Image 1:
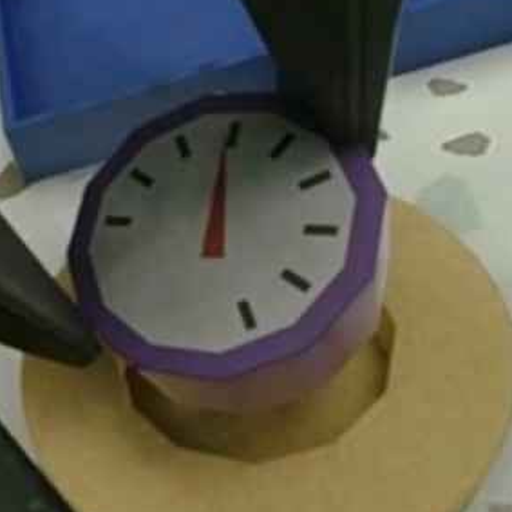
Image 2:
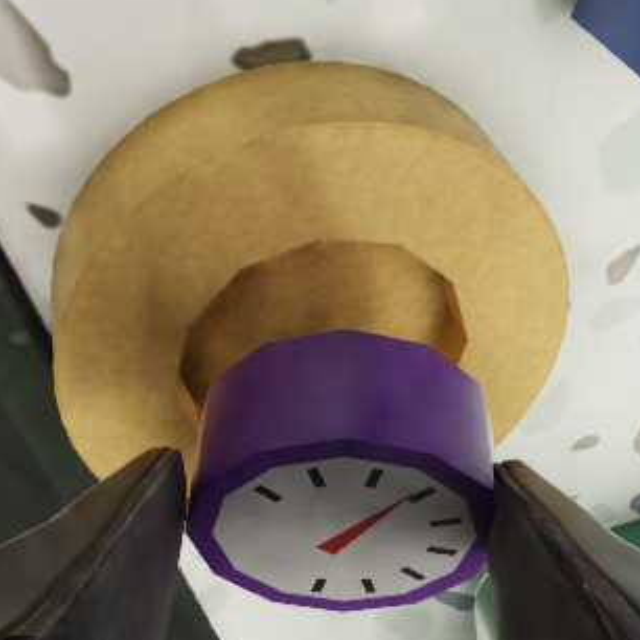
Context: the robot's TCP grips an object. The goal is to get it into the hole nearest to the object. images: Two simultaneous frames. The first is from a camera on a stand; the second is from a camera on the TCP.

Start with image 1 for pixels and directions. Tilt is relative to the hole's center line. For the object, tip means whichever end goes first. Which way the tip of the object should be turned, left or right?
It should be turned to the left.

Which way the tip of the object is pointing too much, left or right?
It points too much to the right.

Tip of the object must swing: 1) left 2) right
1

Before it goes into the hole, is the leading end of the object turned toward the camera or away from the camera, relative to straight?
away

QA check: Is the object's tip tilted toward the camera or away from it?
The tip is tilted 14° away from the camera.

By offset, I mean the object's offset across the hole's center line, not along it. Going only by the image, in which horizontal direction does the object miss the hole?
Leftward
